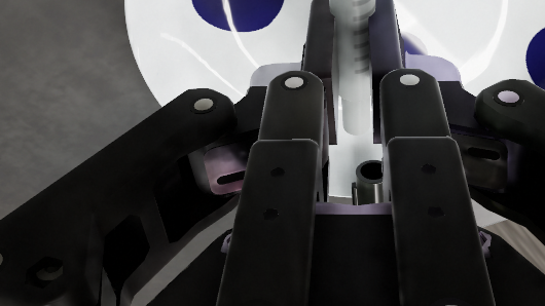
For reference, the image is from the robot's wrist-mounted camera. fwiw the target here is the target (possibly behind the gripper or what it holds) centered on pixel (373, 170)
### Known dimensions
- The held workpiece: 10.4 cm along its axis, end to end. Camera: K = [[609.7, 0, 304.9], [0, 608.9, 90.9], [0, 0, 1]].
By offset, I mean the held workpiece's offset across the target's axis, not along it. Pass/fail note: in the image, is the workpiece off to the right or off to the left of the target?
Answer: Off to the left
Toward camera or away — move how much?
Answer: 2 mm away from the camera.
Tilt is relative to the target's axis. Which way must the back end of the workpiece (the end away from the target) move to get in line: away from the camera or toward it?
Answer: Away from the camera
